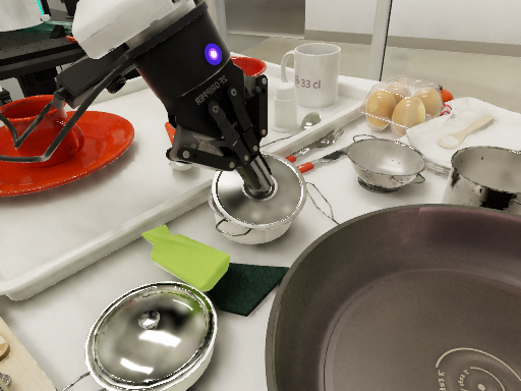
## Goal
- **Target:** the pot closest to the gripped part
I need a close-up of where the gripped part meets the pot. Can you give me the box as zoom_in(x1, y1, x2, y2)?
zoom_in(170, 90, 340, 260)
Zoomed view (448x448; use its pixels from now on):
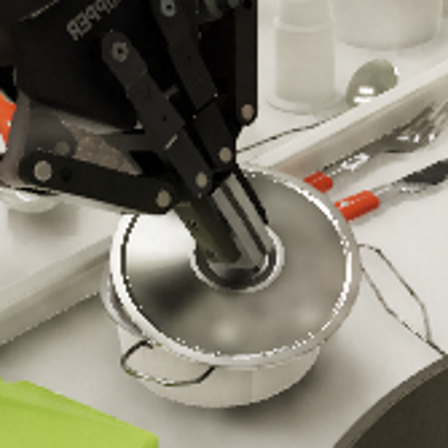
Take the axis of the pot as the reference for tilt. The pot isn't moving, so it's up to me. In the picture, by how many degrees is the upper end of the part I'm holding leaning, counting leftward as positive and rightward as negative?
-5°
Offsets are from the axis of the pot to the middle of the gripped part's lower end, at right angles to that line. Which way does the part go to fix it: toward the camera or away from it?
Away from the camera, 16 mm.
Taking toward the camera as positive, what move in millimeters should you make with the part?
-16 mm
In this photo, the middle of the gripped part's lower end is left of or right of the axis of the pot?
right
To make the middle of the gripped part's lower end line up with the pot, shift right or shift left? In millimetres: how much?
left, 8 mm
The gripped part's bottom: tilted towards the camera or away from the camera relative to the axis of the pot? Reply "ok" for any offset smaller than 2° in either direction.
away
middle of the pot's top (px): [217, 276]
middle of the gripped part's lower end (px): [236, 260]
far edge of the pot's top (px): [215, 213]
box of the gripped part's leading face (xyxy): [109, 164, 360, 370]
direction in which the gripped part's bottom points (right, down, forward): [-0.06, 0.56, 0.82]
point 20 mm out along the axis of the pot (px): [215, 236]
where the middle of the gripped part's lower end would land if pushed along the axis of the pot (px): [238, 296]
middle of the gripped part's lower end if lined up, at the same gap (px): [215, 240]
